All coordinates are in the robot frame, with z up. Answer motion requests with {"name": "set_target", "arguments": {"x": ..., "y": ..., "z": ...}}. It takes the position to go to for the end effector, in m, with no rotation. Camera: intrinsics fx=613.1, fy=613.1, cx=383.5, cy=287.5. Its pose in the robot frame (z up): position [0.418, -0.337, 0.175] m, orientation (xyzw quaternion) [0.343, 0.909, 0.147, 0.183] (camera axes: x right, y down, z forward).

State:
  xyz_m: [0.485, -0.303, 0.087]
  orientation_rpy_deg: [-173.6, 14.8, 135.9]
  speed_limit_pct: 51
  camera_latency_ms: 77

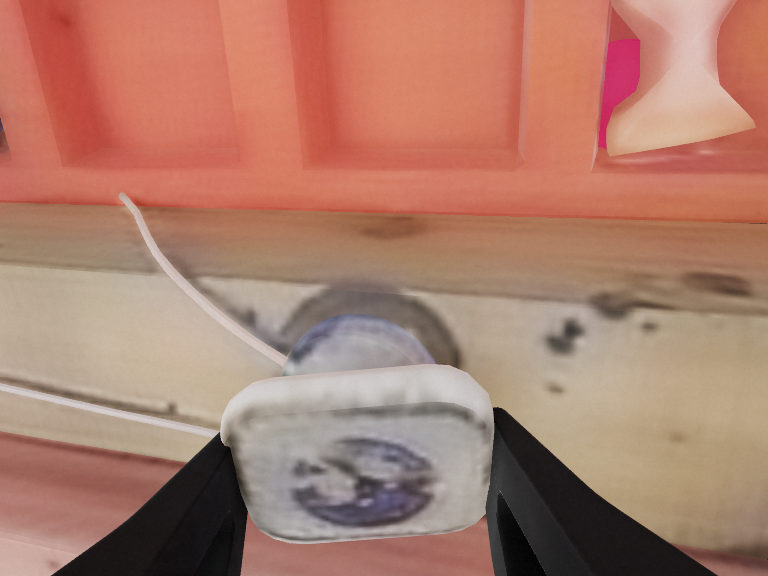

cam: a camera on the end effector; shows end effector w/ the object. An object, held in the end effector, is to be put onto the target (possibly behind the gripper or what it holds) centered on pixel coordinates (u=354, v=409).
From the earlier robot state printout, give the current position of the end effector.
[0.485, -0.303, 0.087]
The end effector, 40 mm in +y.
{"name": "set_target", "arguments": {"x": 0.485, "y": -0.263, "z": 0.087}}
